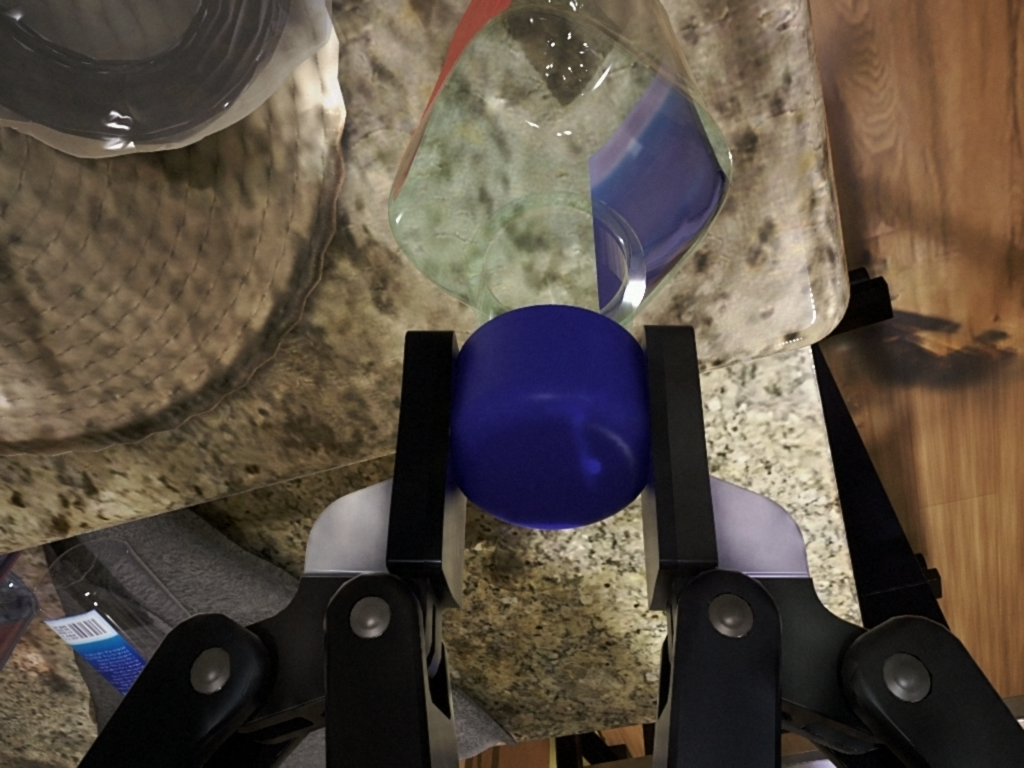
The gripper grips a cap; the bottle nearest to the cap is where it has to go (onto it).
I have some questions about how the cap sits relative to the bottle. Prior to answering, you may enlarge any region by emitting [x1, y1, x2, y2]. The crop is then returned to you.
[380, 110, 790, 520]
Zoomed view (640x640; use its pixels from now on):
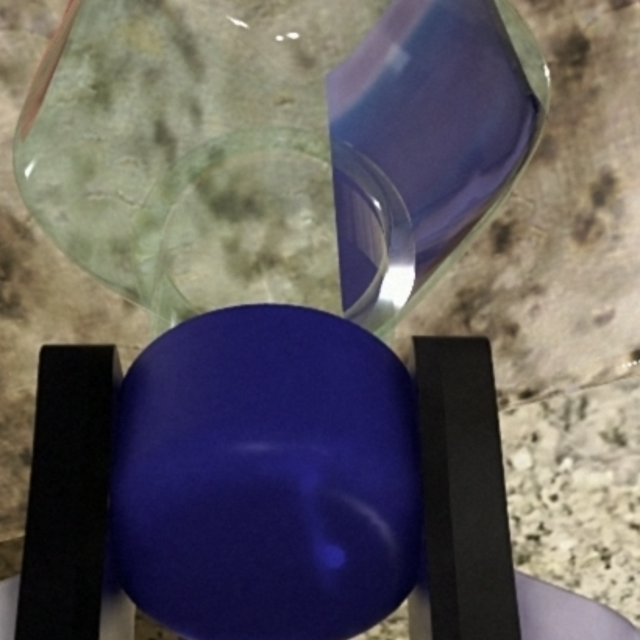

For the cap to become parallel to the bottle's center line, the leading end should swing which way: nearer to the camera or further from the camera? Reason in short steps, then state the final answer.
Leading end at [267, 423]
20 mm back along its center line: [265, 572]
If it were straight, that would be at [265, 555]
The difference has a component of 17.0 px further from the camera
At about 8.14 px/mm, that's 17.0 / 8.14 = 2.1 mm
Its tail end leans asin(2.1 / 20) = 6° that way, so its leading end points nearer to the camera
Final answer: Further

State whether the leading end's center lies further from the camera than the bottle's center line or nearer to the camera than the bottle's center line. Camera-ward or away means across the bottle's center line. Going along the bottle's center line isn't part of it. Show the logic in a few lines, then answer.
Leading end at [267, 423], bottle at [271, 329]
Gap along the axis ≈ 6.4 mm
Pushed straight on, it lands at [267, 387]
Its miss has a component of 57.7 px further from the camera
Scale that way ≈ 7.95 px/mm
Offset = 57.7 / 7.95 = 7.3 mm
Final answer: Further

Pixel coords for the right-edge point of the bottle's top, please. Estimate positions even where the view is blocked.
[396, 330]

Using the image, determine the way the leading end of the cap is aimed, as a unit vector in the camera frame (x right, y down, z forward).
[0.04, -0.68, 0.73]

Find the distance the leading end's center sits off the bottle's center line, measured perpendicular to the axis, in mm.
7.3 mm
